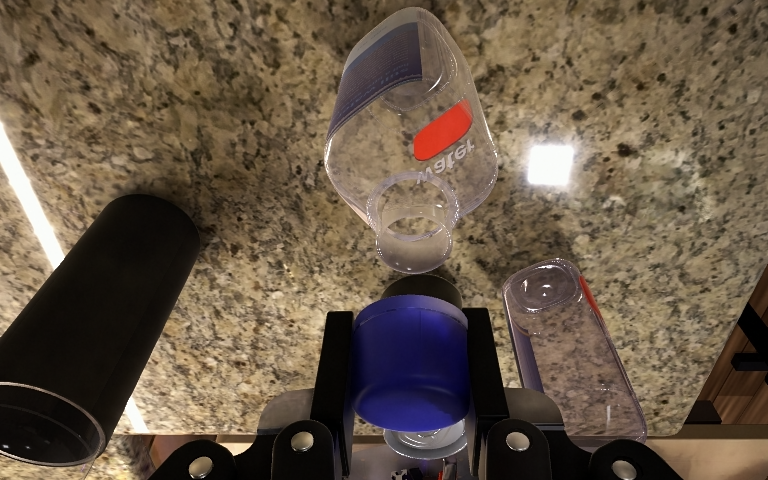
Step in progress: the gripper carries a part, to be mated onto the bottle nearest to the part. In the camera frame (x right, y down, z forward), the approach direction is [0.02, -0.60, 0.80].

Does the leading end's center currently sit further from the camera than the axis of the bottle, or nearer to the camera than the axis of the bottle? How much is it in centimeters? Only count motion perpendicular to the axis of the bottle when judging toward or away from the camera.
nearer, 0.05 cm
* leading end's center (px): (411, 327)
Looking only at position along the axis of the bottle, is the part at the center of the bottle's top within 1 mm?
no
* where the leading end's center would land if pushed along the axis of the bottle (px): (408, 243)
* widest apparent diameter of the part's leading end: 115 px
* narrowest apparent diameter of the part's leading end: 62 px
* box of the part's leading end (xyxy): [354, 294, 468, 356]
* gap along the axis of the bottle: 3.76 cm
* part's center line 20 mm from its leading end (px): (411, 398)
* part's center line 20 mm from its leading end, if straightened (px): (412, 389)
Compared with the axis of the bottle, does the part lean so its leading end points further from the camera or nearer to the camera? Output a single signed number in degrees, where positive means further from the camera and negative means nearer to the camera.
-12
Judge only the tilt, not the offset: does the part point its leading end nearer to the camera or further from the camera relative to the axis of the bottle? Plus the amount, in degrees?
nearer, 12°
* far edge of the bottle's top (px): (414, 274)
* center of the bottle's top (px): (413, 244)
